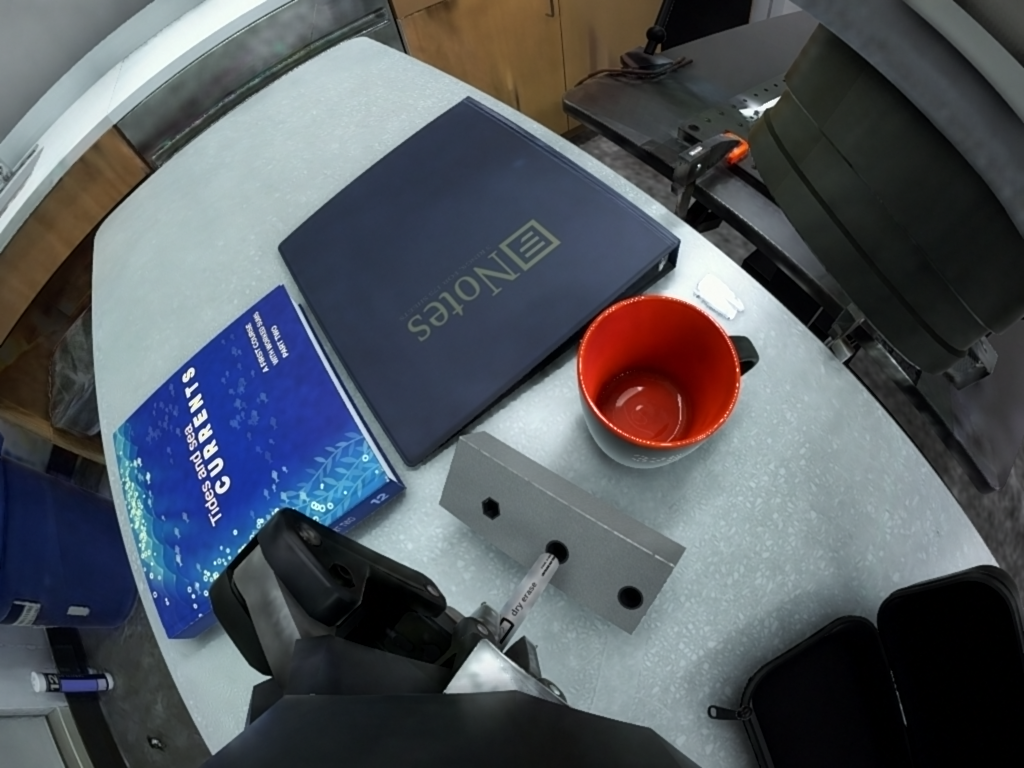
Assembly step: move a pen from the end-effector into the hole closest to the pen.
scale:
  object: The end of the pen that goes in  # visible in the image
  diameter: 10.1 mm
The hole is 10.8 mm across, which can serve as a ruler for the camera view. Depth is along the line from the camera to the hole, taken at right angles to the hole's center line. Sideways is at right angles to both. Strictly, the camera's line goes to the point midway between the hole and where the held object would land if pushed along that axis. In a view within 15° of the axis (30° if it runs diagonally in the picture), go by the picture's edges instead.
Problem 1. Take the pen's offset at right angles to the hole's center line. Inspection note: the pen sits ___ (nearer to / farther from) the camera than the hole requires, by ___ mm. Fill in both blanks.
Nearer to, 4 mm
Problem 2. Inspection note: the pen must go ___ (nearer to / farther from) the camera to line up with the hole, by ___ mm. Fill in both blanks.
Farther from, 4 mm
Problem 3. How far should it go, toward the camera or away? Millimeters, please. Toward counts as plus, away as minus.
-4 mm
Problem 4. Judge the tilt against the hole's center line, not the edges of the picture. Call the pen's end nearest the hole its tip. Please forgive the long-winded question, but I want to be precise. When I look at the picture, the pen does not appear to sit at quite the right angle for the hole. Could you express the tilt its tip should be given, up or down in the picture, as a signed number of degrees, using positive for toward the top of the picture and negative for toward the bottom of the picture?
-13.0°
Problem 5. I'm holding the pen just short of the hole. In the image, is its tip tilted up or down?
Up
